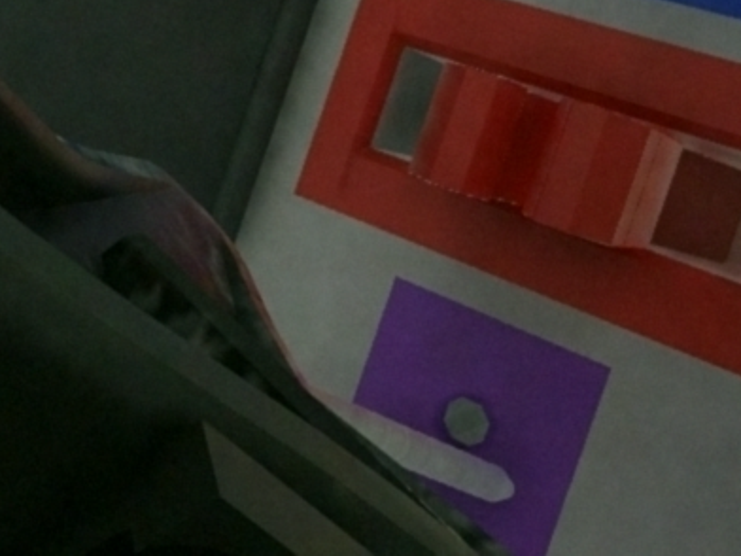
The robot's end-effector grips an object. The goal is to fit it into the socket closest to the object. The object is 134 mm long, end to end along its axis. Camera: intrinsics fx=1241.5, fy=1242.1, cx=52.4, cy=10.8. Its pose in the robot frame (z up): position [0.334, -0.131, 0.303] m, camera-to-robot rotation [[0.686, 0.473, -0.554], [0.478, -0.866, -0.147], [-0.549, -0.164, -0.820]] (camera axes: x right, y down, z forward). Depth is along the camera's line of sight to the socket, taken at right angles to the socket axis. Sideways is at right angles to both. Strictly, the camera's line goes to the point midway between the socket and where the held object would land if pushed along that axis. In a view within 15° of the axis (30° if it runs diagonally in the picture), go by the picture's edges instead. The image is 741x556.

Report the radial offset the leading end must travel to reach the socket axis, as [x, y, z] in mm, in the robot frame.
[-10.7, 2.5, 0.0]
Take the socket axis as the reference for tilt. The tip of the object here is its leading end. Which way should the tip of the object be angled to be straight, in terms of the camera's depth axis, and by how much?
Away from the camera, 3°
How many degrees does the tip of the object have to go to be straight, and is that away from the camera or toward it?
3°, away from the camera
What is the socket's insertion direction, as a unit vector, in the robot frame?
[0.00, 0.00, -1.00]
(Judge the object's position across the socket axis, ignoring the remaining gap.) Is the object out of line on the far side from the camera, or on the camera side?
On the camera side, 2.6 mm.
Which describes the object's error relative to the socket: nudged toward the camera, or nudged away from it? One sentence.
It's nudged toward the camera.
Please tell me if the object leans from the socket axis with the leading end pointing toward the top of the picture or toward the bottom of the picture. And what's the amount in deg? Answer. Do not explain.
Down, 21°
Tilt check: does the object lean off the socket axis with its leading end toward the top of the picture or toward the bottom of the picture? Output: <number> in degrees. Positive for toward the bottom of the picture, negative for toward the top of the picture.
21
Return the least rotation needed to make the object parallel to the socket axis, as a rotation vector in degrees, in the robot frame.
[7, 20, 0]
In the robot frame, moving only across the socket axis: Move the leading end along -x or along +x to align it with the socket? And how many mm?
-x, 10.7 mm
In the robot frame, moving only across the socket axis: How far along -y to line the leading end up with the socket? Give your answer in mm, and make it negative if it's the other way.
-2.5
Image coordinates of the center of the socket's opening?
[462, 423]
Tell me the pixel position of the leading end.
[505, 488]
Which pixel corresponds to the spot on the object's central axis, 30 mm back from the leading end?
[398, 444]
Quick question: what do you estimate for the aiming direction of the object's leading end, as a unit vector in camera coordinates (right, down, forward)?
[0.69, 0.42, 0.59]
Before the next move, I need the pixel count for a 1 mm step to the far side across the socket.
6.2
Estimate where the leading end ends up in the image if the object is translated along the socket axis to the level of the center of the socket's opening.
[515, 483]
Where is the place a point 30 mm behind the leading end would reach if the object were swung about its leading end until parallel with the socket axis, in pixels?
[446, 524]
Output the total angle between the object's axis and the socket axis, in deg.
22°
